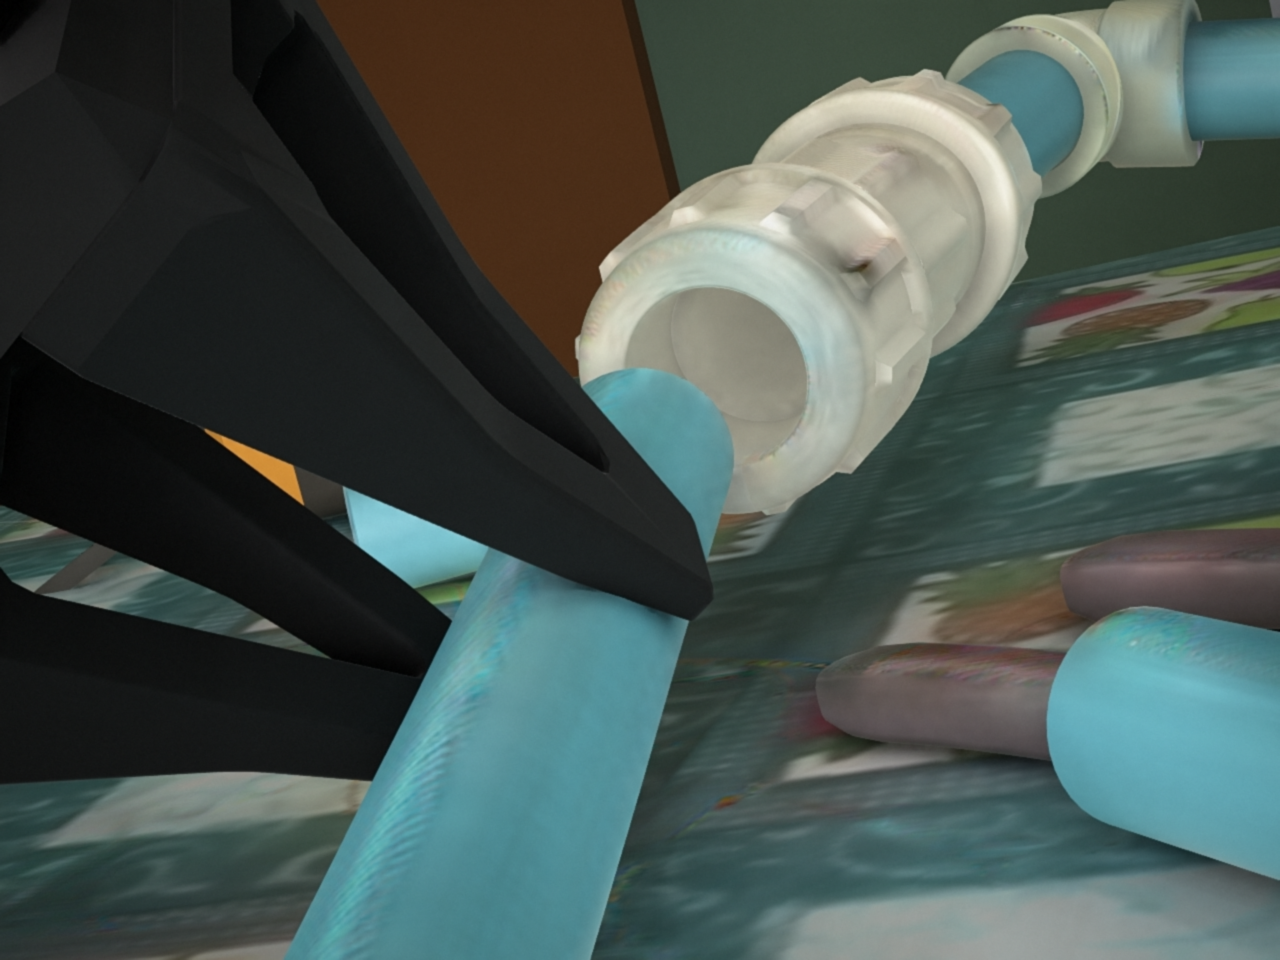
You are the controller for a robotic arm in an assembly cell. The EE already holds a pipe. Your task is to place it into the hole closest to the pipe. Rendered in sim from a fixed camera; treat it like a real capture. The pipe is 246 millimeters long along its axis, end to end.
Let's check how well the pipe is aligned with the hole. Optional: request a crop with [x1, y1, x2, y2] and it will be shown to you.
[210, 70, 940, 800]
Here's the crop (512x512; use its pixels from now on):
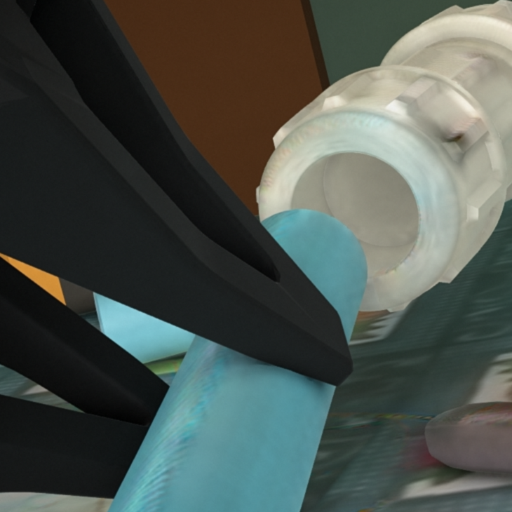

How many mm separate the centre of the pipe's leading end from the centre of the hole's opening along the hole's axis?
16.5 mm

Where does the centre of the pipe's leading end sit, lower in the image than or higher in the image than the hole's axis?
Lower

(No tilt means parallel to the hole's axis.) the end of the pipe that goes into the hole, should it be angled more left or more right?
right

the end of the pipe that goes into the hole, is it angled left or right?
left

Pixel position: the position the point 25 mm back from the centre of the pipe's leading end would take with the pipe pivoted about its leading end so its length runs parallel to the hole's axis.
[246, 321]

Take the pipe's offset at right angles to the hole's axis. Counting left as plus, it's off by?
3.2 mm

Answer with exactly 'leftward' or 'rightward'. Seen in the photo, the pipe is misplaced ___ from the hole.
leftward

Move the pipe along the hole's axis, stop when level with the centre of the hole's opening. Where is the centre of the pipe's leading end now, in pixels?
[335, 239]

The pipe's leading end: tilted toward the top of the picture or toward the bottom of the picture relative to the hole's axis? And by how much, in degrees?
0.2° up

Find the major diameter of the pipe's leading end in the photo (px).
131

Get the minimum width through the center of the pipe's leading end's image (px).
121

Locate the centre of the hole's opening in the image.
[353, 216]

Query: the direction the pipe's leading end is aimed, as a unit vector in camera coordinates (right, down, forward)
[0.13, -0.34, 0.93]

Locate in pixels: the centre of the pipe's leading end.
[302, 269]

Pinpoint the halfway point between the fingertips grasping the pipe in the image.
[283, 412]
